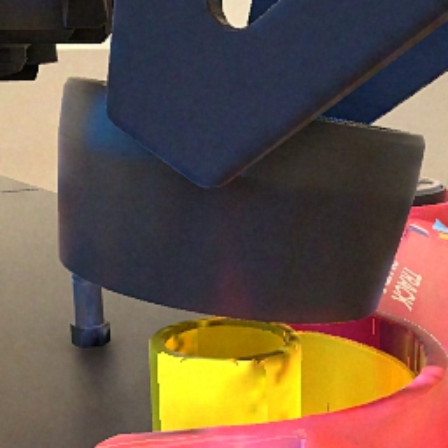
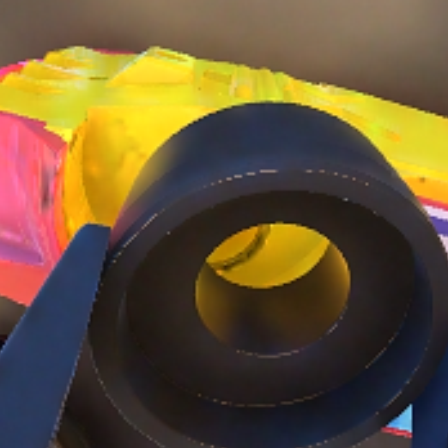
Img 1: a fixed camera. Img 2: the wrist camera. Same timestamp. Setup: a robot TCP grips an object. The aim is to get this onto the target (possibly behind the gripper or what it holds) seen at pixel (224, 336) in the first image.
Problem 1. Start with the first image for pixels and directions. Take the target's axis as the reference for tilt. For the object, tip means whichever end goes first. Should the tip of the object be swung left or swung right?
It should be swung right.
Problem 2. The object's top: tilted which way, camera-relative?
Away from the camera.
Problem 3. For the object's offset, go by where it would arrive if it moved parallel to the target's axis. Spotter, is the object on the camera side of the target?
No
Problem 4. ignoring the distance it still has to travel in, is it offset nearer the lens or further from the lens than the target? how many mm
further from the lens, 9 mm
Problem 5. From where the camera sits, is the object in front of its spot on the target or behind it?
behind
